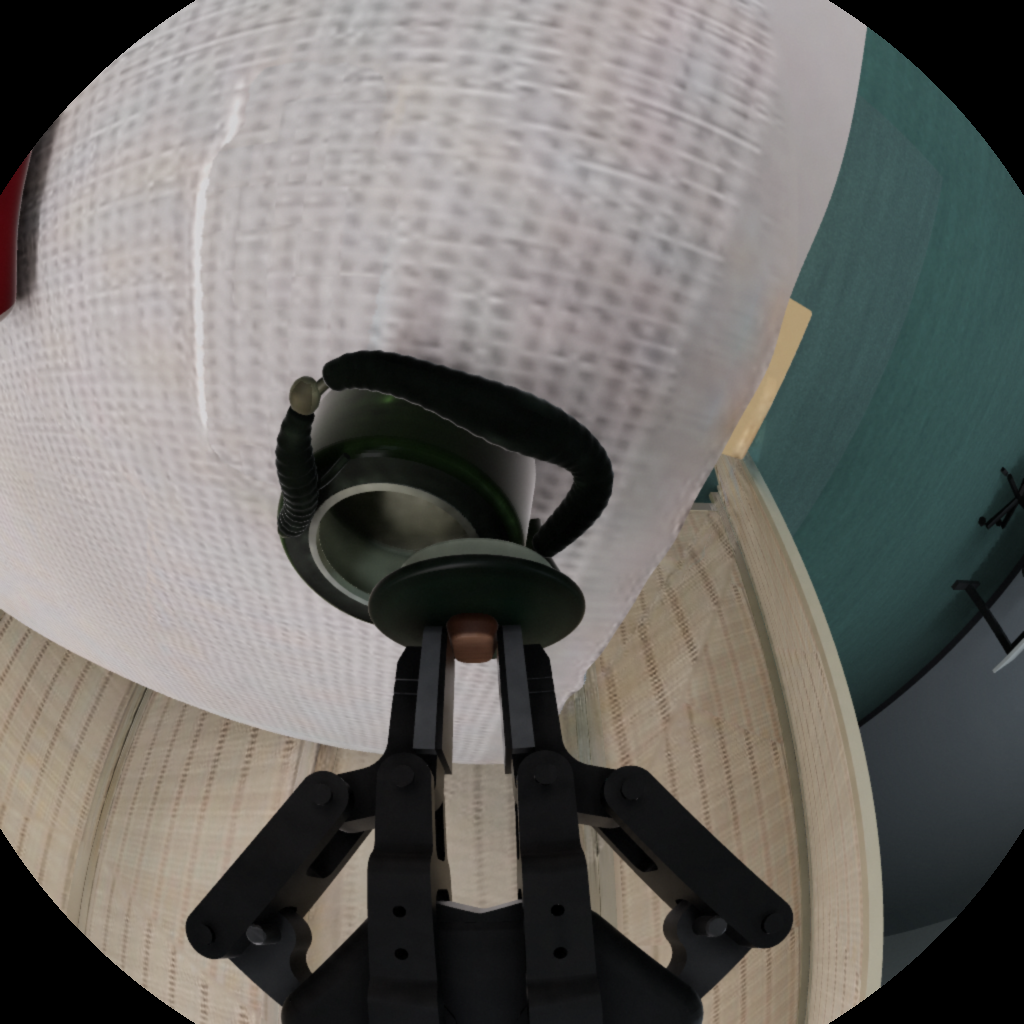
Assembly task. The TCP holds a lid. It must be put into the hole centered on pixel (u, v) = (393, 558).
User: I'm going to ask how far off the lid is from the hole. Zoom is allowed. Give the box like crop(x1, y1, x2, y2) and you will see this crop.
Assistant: crop(290, 280, 870, 860)
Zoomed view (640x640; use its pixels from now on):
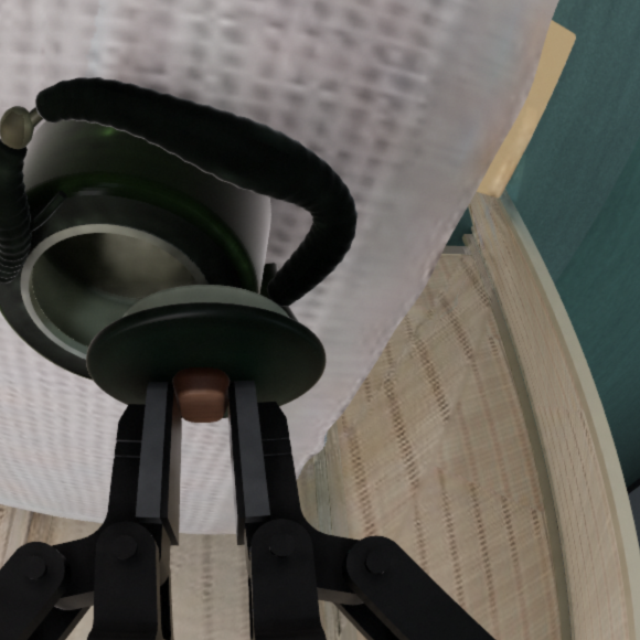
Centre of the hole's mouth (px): (114, 307)
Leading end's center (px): (205, 334)
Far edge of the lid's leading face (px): (193, 372)
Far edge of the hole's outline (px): (112, 362)
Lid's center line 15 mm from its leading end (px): (206, 384)
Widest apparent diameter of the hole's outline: 179 px
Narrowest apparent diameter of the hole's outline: 125 px
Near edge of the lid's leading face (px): (223, 282)
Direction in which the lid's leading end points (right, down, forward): [-0.05, -0.76, 0.65]
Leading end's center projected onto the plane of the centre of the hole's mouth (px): (206, 304)

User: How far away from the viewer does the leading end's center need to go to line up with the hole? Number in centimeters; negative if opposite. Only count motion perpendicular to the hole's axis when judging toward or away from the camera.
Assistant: 0.68

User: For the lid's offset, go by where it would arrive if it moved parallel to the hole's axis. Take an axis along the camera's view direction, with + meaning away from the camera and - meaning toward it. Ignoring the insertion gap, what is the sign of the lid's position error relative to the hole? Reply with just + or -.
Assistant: -

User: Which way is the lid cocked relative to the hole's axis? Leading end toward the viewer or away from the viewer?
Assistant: Toward

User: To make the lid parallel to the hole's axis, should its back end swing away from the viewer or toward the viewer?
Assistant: Toward

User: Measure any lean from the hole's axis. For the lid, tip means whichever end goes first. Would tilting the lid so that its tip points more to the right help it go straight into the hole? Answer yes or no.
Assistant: yes
